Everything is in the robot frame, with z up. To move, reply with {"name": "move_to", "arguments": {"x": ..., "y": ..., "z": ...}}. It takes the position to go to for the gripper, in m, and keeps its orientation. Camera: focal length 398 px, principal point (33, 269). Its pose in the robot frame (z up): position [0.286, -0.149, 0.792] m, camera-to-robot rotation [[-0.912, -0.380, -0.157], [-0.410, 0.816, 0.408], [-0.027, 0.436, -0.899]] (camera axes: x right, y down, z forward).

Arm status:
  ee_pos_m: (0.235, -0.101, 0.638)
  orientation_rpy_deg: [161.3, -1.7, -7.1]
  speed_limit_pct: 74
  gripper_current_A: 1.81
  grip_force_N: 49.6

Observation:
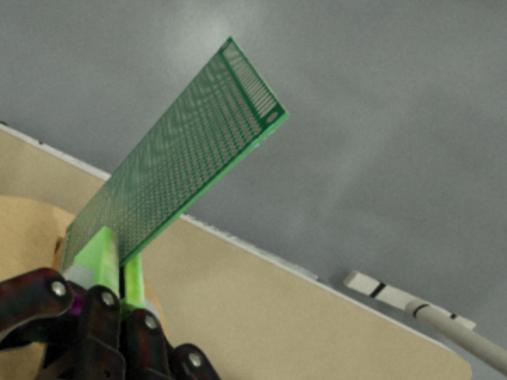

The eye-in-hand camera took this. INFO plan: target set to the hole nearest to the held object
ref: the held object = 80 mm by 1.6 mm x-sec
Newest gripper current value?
1.81 A
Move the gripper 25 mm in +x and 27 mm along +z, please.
{"name": "move_to", "arguments": {"x": 0.260, "y": -0.101, "z": 0.665}}
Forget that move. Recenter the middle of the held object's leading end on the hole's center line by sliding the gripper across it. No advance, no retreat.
{"name": "move_to", "arguments": {"x": 0.236, "y": -0.100, "z": 0.641}}
